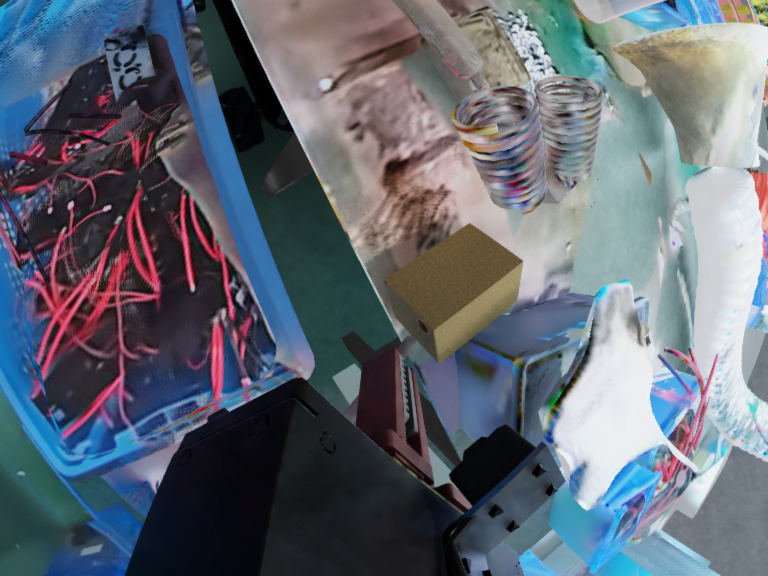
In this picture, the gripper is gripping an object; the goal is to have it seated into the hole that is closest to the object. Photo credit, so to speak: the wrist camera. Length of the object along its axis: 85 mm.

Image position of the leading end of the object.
(413, 338)
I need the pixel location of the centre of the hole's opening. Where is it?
(422, 326)
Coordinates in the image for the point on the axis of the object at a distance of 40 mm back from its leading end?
(364, 398)
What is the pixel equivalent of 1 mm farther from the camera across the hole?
0.5
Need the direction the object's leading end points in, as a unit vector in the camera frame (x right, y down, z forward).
[0.61, -0.69, 0.38]
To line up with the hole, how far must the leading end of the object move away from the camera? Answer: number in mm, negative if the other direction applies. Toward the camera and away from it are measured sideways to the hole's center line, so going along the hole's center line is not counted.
-7.1
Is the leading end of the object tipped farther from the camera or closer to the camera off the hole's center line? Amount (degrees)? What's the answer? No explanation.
Farther, 7°
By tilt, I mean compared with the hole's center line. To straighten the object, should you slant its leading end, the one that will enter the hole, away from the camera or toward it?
toward
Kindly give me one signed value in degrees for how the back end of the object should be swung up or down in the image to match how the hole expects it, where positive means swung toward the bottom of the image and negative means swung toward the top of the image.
-15°
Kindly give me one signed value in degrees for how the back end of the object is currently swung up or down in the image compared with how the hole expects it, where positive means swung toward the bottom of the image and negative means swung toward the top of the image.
+15°
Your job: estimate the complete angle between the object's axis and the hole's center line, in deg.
16°
